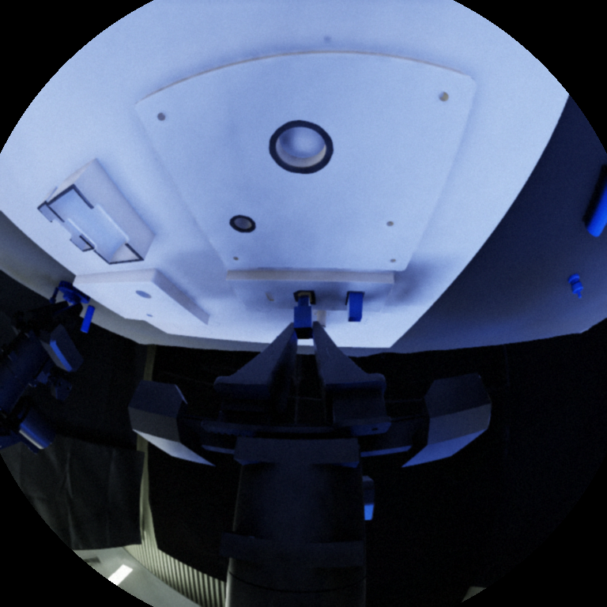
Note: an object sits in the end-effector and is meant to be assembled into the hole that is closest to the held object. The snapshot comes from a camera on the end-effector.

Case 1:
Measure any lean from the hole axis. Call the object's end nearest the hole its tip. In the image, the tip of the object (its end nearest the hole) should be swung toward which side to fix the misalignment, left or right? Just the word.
right
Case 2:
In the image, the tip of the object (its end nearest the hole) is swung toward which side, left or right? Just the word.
left
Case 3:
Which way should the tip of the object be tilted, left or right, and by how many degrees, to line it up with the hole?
Right, 4 degrees
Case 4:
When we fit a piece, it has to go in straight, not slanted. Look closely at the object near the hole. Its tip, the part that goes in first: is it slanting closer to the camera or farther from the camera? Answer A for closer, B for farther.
B
